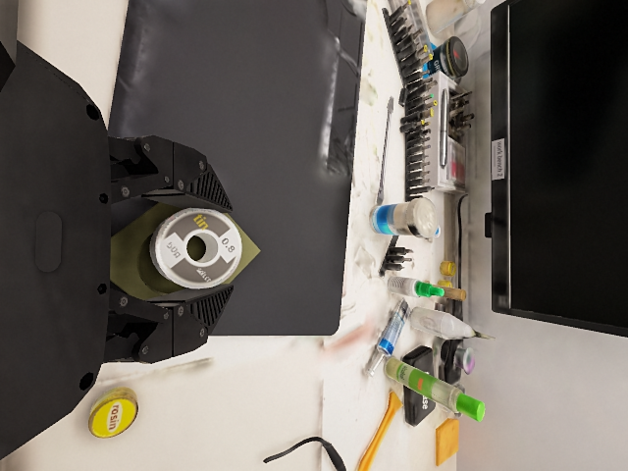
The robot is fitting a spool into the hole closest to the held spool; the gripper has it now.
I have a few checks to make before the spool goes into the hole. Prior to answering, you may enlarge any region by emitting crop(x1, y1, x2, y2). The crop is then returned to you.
crop(80, 160, 280, 360)
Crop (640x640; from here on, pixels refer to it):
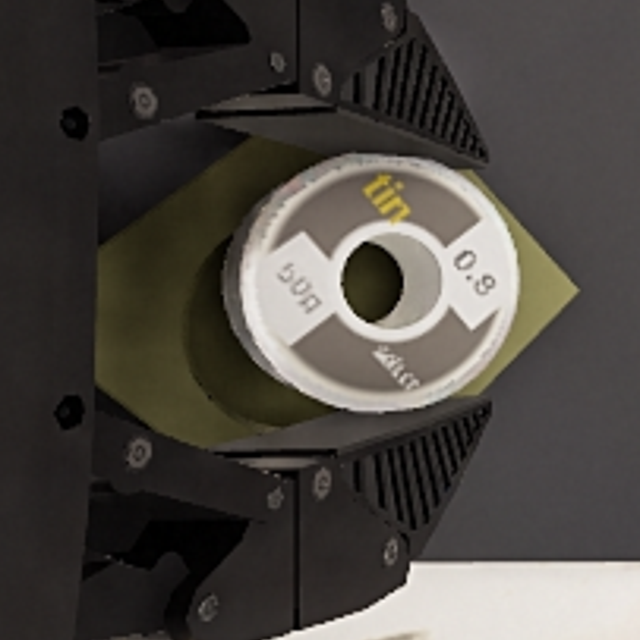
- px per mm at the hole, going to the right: 4.6
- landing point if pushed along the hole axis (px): [355, 282]
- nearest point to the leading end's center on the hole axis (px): [327, 324]
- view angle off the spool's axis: 13°
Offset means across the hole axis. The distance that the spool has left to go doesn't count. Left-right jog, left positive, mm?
6.9 mm
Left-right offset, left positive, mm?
-6.9 mm
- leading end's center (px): [358, 282]
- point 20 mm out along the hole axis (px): [340, 328]
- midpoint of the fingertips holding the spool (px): [442, 283]
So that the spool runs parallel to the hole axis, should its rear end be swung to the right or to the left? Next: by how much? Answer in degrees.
left, 2°
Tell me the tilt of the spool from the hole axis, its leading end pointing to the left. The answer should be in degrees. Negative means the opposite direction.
2
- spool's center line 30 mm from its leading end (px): [393, 283]
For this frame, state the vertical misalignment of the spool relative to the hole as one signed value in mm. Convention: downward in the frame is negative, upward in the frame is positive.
+9.9 mm
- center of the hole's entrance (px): [324, 323]
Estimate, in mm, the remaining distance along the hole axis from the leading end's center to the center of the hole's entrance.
Hard to tell when looking along the axis: about 0 to 17 mm. A look from the side would help.
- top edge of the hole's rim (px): [325, 204]
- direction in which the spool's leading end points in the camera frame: [-0.62, 0.03, 0.79]
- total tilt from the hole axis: 3°
